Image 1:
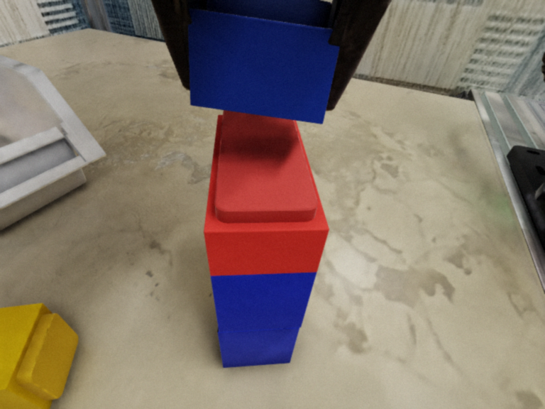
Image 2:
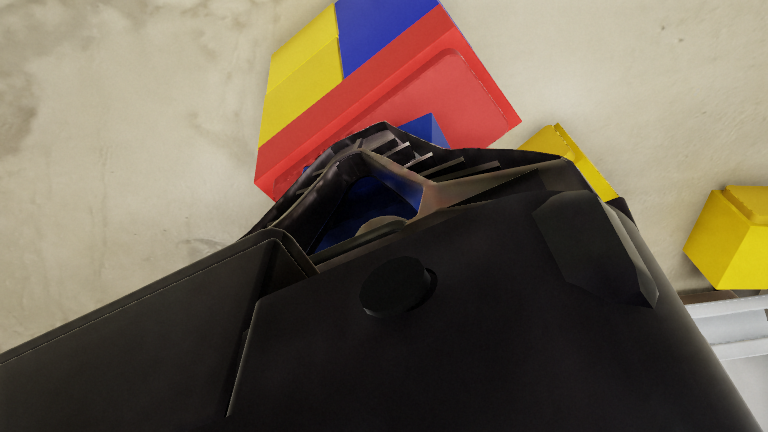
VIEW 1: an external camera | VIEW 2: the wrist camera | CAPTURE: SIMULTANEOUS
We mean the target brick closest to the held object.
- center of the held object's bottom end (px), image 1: [262, 99]
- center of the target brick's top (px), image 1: [261, 146]
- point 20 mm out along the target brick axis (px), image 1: [264, 83]
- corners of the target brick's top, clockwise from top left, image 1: [223, 106], [291, 107], [321, 209], [212, 210]
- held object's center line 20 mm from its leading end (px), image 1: [271, 16]
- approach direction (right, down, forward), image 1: [-0.06, 0.73, 0.68]
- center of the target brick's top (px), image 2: [389, 161]
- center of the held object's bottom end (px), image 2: [398, 195]
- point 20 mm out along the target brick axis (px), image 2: [399, 206]
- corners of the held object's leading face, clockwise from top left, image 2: [303, 167], [431, 111], [489, 221], [371, 263]
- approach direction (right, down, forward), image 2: [-0.11, -0.57, 0.81]
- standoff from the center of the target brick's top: 0.0155 m
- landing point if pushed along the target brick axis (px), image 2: [390, 161]
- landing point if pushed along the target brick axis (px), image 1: [261, 147]

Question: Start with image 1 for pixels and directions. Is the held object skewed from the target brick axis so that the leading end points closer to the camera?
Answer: yes

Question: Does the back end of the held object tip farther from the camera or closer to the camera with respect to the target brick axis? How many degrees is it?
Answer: farther, 10°

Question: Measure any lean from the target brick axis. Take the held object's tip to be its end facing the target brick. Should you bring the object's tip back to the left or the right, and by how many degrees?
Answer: The right, 4°

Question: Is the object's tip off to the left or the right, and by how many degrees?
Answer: The left, 4°

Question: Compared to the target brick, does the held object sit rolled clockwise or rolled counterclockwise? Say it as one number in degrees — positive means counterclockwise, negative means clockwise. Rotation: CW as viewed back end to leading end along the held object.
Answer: -9

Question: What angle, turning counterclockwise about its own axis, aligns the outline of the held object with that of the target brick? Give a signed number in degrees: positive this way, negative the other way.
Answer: 9

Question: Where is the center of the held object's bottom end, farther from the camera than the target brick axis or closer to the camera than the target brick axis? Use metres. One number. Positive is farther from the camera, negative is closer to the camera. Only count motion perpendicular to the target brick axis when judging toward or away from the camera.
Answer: -0.0003

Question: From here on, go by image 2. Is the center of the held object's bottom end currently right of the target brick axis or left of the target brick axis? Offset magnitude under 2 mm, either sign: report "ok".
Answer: ok

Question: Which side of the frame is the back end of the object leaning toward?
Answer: Left

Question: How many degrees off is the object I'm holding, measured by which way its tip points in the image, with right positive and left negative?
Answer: 10°
